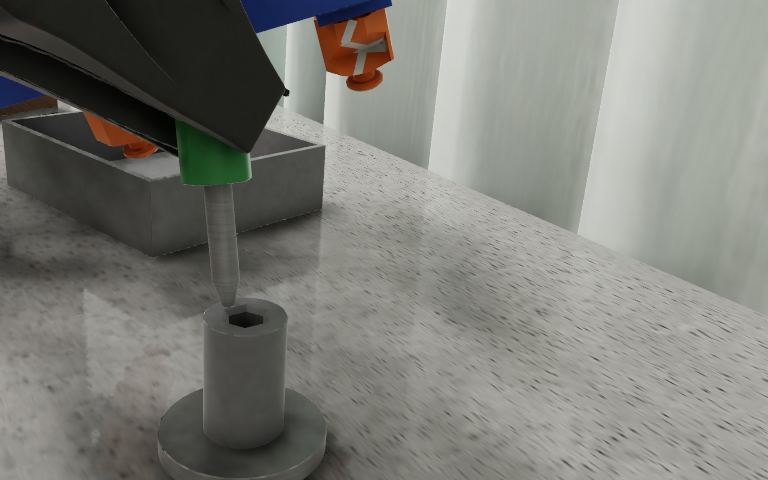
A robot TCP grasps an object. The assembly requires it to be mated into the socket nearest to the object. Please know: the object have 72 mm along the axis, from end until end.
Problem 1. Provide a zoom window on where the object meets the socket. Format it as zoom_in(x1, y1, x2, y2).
zoom_in(130, 150, 330, 350)
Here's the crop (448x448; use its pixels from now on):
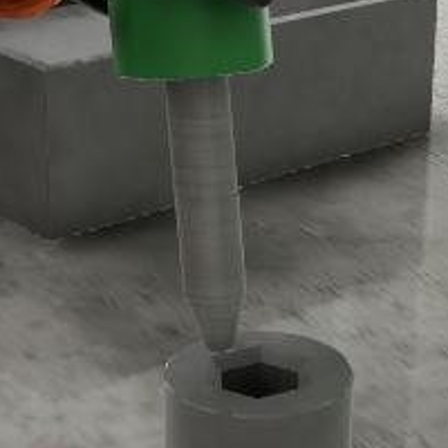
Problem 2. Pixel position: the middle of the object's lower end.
[220, 349]
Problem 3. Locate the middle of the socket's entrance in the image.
[259, 371]
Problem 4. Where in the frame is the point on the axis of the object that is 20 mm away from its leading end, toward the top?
[204, 177]
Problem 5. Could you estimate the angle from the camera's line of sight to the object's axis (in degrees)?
75
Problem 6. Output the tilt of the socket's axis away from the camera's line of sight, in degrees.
63
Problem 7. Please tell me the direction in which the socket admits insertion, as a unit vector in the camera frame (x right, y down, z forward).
[-0.08, 0.93, 0.36]
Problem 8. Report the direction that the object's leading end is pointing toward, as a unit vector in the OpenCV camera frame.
[0.05, 0.98, 0.19]
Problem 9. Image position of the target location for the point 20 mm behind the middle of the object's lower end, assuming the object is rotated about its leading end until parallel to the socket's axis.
[222, 186]
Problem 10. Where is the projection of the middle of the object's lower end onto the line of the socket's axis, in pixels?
[259, 339]
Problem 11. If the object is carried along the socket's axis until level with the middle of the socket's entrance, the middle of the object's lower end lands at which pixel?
[220, 381]
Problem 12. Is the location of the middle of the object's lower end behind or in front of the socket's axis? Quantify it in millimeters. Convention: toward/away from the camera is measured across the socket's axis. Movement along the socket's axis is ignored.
3 mm in front
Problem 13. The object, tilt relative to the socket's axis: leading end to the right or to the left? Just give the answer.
right
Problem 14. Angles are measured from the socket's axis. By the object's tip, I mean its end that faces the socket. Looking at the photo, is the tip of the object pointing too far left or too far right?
It's pointing too far right.
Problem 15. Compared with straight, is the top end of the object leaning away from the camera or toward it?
Away
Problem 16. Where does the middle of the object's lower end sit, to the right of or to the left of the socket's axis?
left
